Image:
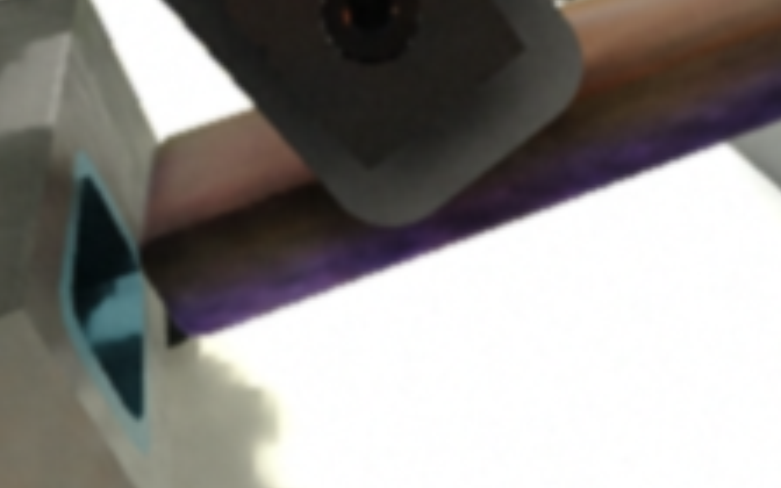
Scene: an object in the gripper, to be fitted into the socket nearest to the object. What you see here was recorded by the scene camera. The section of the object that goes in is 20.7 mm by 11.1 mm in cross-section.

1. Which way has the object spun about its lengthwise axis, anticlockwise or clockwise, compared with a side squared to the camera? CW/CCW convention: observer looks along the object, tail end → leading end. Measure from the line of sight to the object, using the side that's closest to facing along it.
anticlockwise

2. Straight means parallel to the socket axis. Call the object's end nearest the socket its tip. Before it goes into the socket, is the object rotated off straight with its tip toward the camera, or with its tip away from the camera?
It's rotated with its tip away from the camera.

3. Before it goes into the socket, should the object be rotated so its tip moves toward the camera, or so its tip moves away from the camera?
It should be rotated so its tip moves toward the camera.

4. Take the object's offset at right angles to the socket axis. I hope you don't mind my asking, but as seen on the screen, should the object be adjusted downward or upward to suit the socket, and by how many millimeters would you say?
Downward, 3 mm

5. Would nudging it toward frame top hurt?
Yes

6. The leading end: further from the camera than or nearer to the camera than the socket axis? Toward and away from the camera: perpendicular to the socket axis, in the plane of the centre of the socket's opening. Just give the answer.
further

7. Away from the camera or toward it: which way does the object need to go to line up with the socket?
toward

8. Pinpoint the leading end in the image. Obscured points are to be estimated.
(161, 239)

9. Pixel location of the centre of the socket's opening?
(111, 289)

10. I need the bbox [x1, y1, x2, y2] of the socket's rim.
[68, 162, 143, 437]

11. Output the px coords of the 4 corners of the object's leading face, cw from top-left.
(143, 139), (190, 220), (182, 351), (123, 263)

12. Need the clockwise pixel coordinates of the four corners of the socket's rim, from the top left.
(84, 162), (143, 273), (143, 437), (68, 312)

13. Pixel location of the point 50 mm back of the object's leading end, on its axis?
(672, 58)

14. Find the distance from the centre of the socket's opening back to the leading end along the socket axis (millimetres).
2 mm

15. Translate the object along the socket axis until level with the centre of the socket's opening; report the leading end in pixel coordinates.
(135, 248)
